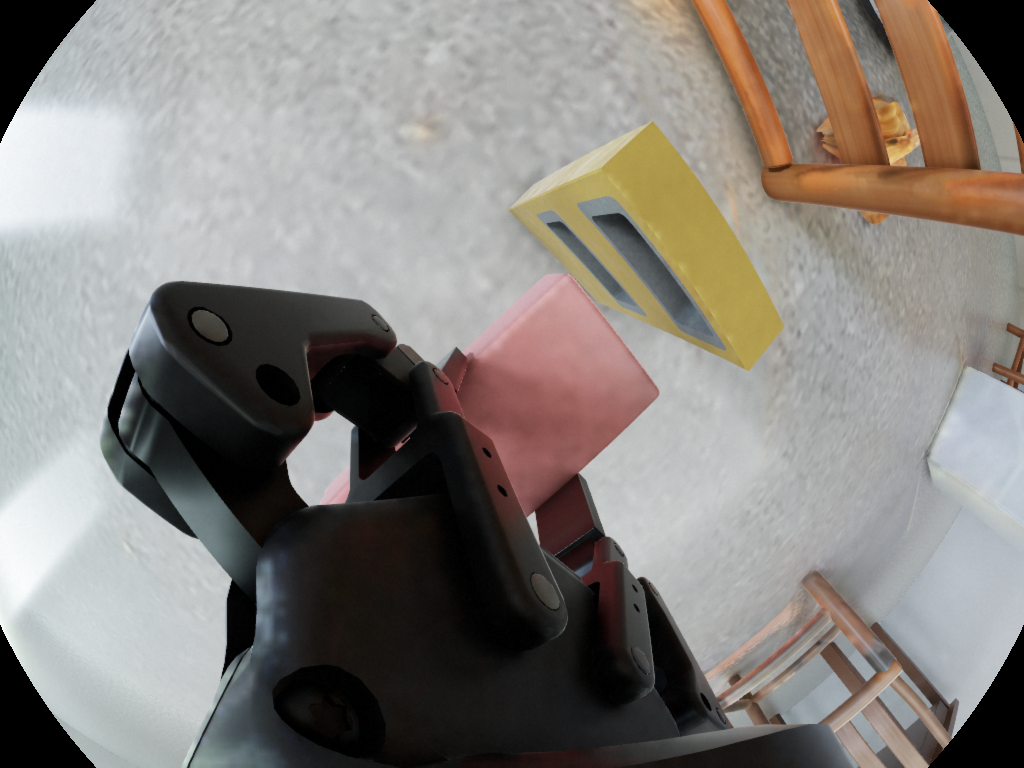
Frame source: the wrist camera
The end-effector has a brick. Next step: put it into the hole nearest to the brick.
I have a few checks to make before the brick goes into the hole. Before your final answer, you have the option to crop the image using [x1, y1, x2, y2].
[420, 70, 850, 500]
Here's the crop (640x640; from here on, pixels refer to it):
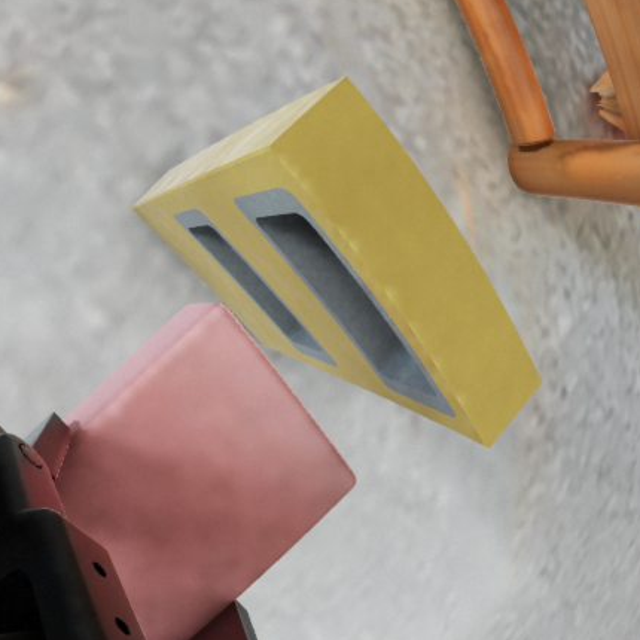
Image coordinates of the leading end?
[278, 388]
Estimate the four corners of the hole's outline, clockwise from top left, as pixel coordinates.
[252, 218], [300, 212], [440, 399], [381, 375]
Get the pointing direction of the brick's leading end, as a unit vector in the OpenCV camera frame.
[0.73, -0.68, -0.05]
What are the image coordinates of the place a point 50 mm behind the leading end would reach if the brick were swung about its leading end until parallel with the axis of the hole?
[143, 528]
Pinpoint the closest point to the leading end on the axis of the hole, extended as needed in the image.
[273, 386]
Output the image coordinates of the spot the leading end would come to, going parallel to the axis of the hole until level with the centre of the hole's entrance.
[356, 306]
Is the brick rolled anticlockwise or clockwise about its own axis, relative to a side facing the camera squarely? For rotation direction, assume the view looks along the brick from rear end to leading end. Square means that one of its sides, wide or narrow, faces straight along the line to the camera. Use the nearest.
clockwise
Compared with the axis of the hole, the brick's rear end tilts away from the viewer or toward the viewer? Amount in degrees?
toward, 5 degrees
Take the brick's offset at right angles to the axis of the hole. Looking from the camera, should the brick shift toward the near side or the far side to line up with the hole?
Far side
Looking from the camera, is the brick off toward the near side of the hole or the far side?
Near side
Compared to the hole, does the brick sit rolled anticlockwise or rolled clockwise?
anticlockwise
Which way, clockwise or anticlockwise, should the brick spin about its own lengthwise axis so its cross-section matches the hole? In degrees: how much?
clockwise, 3 degrees
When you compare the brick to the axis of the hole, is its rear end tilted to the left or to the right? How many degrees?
left, 3 degrees
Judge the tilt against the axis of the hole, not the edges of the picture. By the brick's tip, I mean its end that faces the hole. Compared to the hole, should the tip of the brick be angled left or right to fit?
Left.
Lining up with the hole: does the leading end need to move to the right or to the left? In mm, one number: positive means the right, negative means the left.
-1
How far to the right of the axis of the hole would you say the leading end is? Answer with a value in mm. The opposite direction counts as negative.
+1
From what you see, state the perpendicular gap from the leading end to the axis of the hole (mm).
4 mm
